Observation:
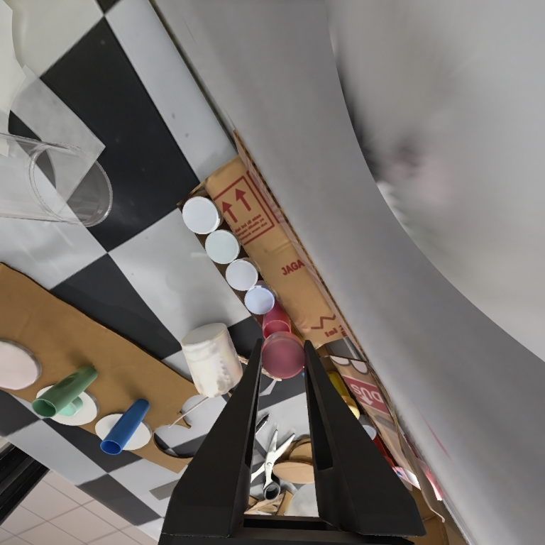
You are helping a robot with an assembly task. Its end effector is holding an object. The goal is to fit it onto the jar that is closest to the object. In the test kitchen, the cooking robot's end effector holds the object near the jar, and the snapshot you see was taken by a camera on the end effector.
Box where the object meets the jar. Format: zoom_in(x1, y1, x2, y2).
zoom_in(240, 290, 340, 390)
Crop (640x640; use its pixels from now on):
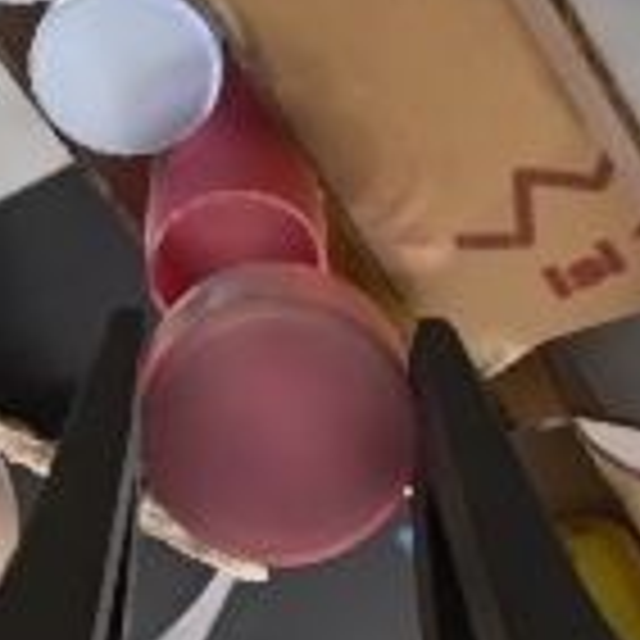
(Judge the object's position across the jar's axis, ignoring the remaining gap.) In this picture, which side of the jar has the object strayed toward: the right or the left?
It has strayed toward the right.
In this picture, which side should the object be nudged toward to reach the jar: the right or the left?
It should be nudged toward the left.
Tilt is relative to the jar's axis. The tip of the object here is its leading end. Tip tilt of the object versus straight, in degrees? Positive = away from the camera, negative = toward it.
+11°
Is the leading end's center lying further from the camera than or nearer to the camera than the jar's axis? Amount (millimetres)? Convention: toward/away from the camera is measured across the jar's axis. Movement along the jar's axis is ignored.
4 mm nearer
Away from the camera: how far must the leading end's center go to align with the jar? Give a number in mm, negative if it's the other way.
4
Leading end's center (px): [275, 389]
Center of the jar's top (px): [236, 270]
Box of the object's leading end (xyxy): [141, 260, 409, 516]
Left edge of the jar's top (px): [145, 275]
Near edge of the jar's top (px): [231, 189]
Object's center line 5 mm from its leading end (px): [276, 413]
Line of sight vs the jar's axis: 35 degrees
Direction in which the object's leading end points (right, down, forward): [0.02, -0.09, 1.00]
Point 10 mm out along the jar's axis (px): [238, 316]
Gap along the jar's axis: 28 mm
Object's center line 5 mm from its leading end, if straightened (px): [277, 421]
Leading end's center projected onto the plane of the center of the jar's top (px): [263, 245]
